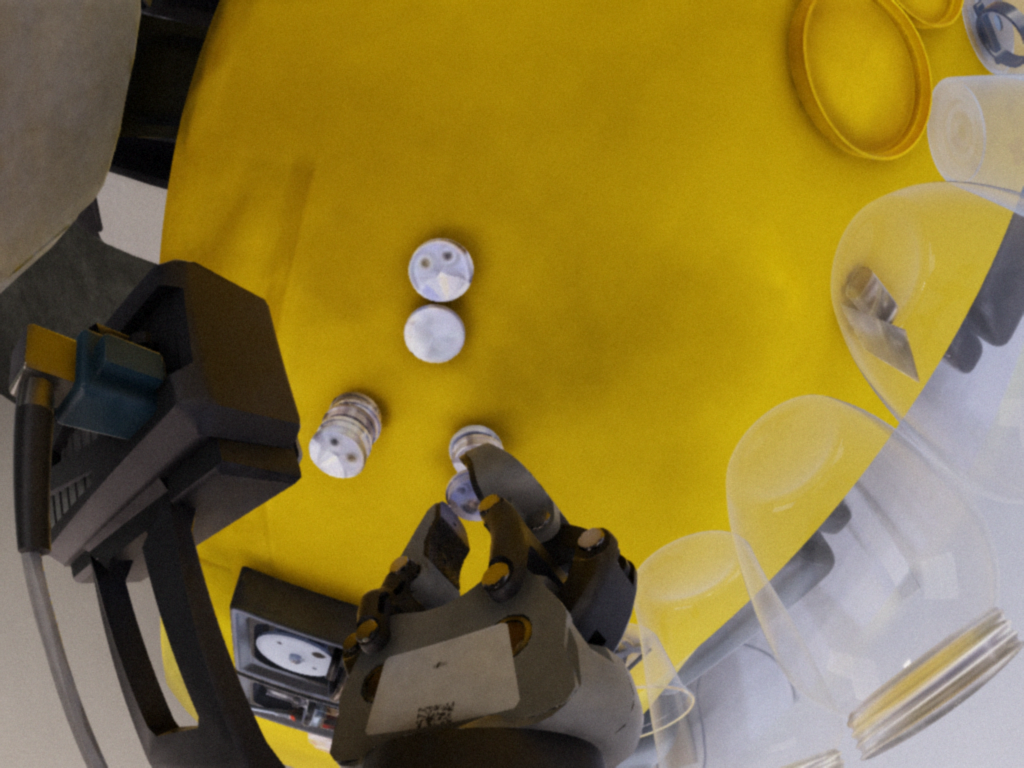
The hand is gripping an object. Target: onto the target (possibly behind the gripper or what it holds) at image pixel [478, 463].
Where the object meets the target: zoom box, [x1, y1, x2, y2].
[390, 420, 530, 560]
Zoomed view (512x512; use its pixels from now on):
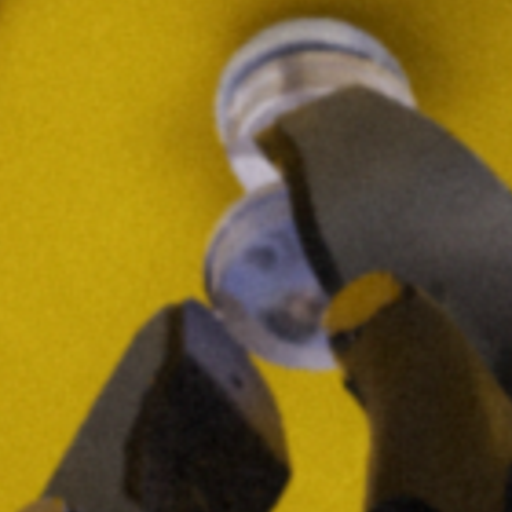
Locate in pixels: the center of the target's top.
(322,159)
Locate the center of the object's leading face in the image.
(314,261)
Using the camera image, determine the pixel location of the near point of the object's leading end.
(317,170)
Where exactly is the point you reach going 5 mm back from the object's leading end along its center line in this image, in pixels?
(315,287)
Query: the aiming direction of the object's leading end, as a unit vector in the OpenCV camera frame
[-0.10, -0.41, 0.91]
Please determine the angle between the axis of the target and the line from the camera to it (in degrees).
38.9°
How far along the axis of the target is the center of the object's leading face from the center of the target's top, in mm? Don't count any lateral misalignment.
21.3 mm
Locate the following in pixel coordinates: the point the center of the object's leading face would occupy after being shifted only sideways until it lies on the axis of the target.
(317,271)
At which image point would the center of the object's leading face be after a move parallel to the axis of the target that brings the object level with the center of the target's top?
(319,149)
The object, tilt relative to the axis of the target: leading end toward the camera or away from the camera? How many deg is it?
Away, 5.4°
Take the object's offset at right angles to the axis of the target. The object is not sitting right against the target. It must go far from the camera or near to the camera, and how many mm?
Far from the camera, by 1.6 mm.
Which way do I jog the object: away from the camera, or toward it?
away
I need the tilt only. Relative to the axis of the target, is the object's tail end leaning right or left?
Right
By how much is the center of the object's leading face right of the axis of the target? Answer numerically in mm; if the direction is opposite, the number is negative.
-0.5
